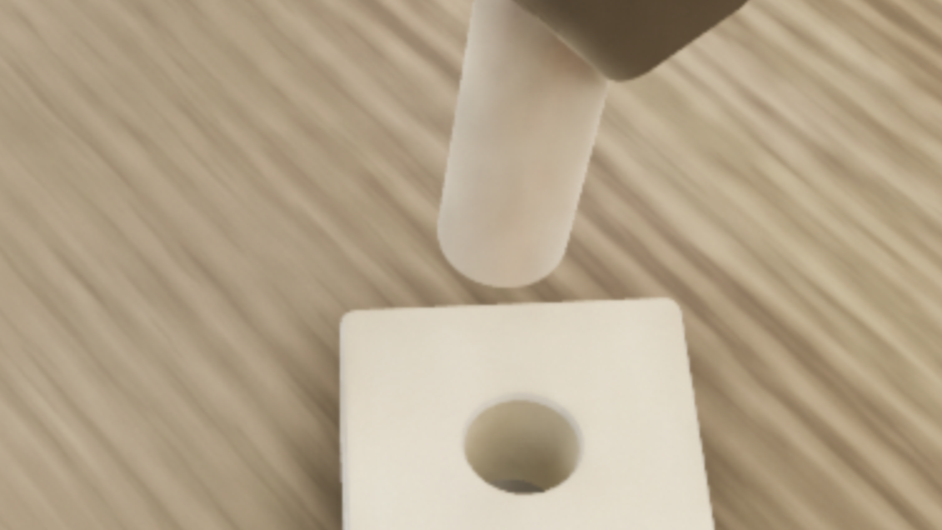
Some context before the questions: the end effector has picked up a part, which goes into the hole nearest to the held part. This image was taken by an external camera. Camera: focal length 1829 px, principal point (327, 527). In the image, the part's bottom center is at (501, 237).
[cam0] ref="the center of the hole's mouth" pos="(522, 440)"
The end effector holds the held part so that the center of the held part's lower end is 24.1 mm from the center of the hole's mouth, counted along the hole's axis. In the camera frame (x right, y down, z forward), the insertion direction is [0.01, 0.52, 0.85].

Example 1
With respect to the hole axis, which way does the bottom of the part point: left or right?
left
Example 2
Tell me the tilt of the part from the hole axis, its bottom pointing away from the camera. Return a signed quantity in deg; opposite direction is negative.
2
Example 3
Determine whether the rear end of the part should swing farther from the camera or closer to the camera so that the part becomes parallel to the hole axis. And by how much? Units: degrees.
2° farther
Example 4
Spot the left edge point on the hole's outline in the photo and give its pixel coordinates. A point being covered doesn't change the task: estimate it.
(463, 433)
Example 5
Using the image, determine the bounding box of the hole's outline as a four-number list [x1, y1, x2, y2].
[463, 392, 582, 490]
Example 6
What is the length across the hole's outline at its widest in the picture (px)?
119
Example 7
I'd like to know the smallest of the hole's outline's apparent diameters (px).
97
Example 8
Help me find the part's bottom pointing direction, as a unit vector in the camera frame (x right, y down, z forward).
[-0.05, 0.48, 0.88]
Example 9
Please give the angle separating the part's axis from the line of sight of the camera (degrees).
38
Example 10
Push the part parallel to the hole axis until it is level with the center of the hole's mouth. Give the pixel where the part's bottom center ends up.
(479, 433)
